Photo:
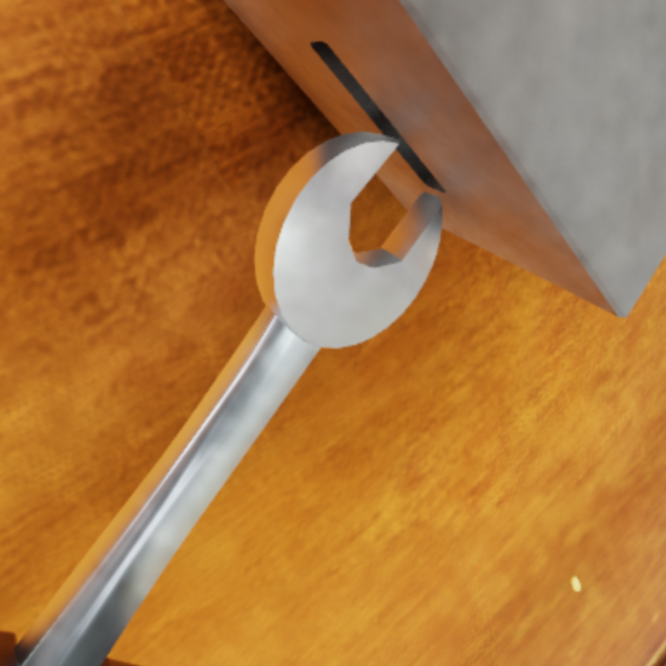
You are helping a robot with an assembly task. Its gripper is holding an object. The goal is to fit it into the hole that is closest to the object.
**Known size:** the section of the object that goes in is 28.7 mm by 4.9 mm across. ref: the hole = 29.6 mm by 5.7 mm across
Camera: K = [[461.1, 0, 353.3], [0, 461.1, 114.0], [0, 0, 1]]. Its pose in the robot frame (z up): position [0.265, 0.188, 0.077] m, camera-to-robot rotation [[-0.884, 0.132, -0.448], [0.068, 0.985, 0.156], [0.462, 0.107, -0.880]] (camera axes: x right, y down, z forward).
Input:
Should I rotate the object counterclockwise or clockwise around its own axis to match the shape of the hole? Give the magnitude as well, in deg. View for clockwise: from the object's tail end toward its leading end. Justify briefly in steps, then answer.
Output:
Across its leading end, its midline runs from (383, 126) to (438, 194)
Matched to the hole, that would run from (378, 125) to (444, 196)
So it's rolled about 9° clockwise
Final answer: Counterclockwise, 9 deg

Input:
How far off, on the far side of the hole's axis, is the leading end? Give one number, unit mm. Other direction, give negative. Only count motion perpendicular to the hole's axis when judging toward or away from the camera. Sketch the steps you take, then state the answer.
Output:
Leading end at (412, 162), hole at (381, 122)
Gap along the axis ≈ 0.7 mm
Pushed straight in, it lands at (415, 159)
Its miss has a component of 5.3 px away from the camera
Scale that way ≈ 2.0 px/mm
Offset = 5.3 / 2.0 = 2.6 mm
Final answer: 2.6

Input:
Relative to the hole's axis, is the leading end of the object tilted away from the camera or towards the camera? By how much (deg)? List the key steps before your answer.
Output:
Leading end at (412, 162)
50 mm back along its center line: (162, 513)
If it were straight, that would be at (140, 477)
The difference has a component of 11.0 px towards the camera
At about 5.44 px/mm, that's 11.0 / 5.44 = 2.0 mm
Its tail end leans asin(2.0 / 50) = 2° that way, so its leading end points away from the camera
Final answer: Away, 2 deg

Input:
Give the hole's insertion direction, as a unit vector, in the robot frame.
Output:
[-0.80, -0.60, 0.00]

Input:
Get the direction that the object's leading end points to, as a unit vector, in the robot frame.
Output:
[-0.76, -0.64, -0.08]

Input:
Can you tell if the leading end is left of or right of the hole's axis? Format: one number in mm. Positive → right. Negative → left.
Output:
7.1

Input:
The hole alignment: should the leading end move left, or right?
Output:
Left

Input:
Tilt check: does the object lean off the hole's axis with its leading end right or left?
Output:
Left

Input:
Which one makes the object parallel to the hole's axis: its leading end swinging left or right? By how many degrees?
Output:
Right, 5 deg
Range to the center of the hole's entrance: 6.5 cm
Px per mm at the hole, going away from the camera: 2.1
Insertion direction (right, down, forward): [0.66, -0.70, 0.26]
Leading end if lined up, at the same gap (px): (378, 125)
